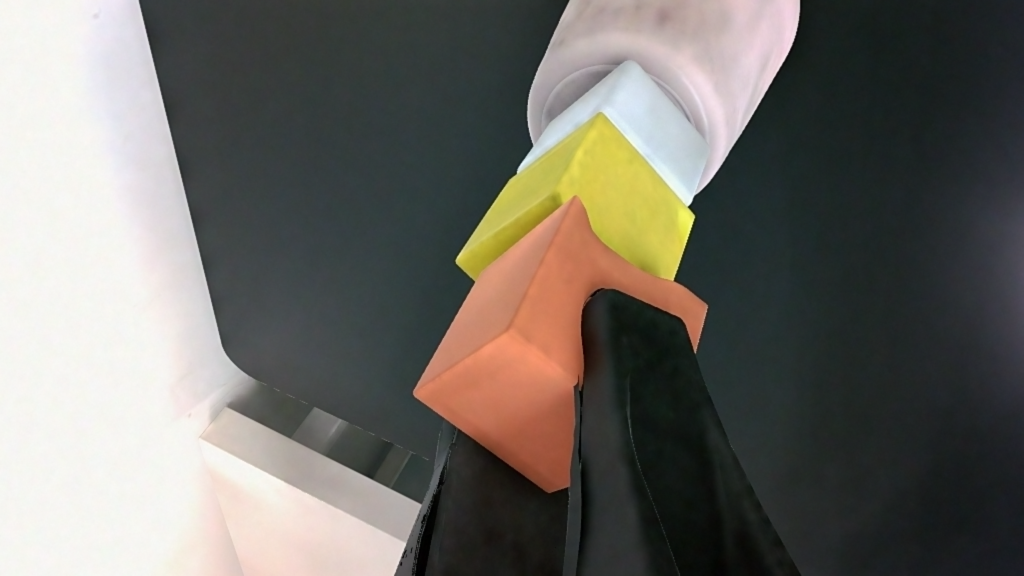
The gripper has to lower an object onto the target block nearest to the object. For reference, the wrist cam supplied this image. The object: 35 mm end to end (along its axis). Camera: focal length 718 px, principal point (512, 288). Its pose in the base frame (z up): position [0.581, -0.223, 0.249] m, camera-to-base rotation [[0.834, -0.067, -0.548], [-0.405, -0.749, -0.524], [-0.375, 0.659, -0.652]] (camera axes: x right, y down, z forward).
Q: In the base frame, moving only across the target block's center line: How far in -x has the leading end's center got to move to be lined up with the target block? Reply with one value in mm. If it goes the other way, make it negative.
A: 9.6
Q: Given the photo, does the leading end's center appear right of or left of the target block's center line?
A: Right
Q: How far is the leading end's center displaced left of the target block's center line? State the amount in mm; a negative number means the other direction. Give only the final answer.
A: -6.7
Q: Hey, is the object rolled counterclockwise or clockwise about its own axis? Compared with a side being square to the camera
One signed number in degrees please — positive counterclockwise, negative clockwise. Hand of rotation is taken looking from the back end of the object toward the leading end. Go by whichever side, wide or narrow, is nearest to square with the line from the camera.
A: -24.2
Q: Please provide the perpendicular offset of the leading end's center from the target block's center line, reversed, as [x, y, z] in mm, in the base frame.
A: [-9.6, -0.9, 0.0]
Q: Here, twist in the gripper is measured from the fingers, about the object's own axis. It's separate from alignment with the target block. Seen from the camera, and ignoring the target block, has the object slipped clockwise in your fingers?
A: No
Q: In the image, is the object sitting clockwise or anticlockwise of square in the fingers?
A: anticlockwise
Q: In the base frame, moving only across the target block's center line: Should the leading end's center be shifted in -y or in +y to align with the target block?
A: -y
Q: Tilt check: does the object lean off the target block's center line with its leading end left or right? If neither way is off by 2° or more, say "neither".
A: neither
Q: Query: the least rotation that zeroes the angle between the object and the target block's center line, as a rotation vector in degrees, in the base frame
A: [-2, 0, 0]
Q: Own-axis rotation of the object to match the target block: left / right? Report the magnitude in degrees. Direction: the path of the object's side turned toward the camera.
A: 5.1° right
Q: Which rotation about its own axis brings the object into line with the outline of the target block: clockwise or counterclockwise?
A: Clockwise
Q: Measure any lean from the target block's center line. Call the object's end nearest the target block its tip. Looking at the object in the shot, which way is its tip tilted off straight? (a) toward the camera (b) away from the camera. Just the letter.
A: a
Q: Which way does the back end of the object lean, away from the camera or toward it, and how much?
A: Away from the camera, 1.9 degrees.
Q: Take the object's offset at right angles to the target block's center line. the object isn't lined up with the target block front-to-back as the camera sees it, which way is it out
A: forward, toward the camera
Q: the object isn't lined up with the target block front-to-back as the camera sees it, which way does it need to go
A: back, away from the camera
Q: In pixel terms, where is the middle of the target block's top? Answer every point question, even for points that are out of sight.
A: (553, 286)
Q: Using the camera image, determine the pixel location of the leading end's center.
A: (589, 286)
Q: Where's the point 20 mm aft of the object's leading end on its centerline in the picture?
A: (558, 358)
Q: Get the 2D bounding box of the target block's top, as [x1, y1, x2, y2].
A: [451, 194, 666, 360]
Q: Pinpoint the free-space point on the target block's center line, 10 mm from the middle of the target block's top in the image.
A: (537, 318)
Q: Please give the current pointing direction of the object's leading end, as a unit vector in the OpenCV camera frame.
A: [0.36, -0.69, 0.63]
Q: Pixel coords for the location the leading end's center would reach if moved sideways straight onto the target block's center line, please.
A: (550, 292)
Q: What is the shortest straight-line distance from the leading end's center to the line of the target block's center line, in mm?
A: 9.7
